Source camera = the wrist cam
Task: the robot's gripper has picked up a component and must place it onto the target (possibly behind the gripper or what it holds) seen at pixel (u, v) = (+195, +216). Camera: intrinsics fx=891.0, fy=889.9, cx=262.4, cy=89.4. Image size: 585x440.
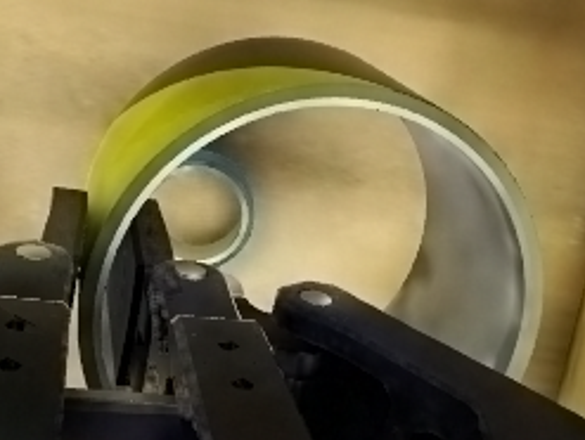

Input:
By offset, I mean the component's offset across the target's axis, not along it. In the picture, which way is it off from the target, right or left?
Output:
right
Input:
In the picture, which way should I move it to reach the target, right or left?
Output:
left
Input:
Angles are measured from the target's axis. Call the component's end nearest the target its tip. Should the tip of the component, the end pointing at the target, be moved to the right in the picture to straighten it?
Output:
Yes
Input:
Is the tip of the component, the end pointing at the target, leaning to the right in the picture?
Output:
No
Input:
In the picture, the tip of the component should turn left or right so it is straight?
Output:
right
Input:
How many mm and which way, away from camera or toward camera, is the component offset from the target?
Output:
18.8 mm toward the camera.
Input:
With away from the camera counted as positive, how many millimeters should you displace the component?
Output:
18.8 mm
